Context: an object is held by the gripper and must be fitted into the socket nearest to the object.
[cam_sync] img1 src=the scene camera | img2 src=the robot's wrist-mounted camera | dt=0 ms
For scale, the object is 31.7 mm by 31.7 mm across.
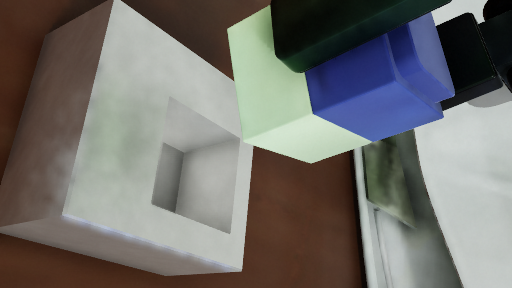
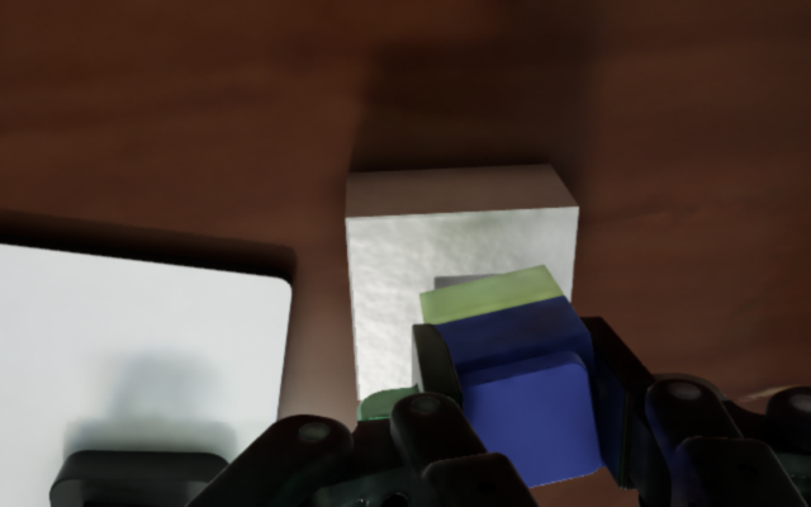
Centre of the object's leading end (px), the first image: (270, 99)
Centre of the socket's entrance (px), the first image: (200, 167)
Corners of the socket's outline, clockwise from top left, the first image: (169, 95), (240, 138), (230, 234), (150, 204)
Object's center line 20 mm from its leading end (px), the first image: (334, 71)
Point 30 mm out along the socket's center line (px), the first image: (283, 148)
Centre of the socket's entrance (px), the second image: (489, 322)
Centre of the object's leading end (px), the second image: (493, 335)
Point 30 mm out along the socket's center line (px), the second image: (508, 385)
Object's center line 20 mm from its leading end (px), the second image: (507, 373)
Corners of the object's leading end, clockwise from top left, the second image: (418, 292), (544, 263), (564, 375), (445, 402)
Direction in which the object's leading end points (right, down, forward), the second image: [-0.05, -0.33, 0.94]
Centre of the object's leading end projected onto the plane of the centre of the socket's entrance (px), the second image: (477, 282)
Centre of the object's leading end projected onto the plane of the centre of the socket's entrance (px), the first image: (198, 121)

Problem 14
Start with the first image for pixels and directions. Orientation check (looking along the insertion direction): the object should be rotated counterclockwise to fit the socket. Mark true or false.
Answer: False

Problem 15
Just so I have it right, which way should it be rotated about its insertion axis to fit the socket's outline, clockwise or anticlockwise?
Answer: Clockwise

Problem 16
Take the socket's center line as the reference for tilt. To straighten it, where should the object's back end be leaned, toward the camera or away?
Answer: It should be leaned toward the camera.

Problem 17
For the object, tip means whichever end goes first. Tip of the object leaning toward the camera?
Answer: Yes

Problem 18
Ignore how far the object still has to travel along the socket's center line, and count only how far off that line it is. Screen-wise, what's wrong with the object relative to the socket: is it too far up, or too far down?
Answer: It's too far up on the screen.

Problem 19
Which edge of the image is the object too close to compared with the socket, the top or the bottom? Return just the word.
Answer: top

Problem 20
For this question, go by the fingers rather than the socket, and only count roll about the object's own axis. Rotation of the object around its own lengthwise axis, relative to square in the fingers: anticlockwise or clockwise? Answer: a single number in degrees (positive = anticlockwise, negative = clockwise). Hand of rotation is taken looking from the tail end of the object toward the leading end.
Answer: +12

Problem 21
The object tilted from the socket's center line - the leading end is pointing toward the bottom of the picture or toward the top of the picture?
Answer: Down

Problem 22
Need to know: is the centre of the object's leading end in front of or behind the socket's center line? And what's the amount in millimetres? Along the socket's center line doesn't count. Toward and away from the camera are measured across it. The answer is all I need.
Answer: 4.1 mm behind

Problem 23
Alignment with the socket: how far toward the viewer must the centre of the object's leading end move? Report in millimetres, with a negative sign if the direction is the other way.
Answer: +4.1
